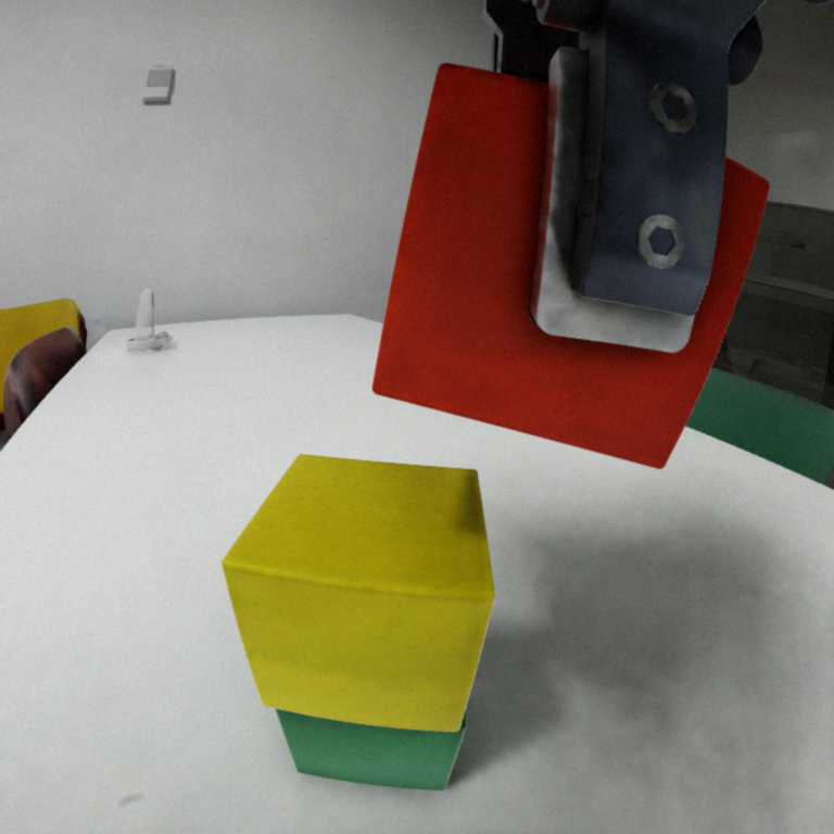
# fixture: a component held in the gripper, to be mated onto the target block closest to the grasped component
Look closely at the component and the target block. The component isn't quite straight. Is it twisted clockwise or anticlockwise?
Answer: clockwise

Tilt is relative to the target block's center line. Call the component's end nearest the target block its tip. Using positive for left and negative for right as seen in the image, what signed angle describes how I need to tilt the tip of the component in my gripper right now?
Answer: -9°

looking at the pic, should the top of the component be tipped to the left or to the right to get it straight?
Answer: left

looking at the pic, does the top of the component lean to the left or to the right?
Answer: right

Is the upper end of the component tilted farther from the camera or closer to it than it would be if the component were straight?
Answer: closer

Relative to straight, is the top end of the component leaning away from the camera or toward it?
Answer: It leans 8 degrees toward the camera.

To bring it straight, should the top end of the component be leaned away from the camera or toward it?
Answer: Lean it 8 degrees away from the camera.

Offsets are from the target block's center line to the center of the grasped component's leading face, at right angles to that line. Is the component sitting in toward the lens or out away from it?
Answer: out

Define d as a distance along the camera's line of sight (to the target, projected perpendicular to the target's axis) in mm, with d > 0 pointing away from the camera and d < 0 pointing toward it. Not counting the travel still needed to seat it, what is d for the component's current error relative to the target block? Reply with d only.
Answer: 6.1

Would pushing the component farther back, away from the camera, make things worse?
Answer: Yes

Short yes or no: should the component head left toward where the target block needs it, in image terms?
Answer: Yes
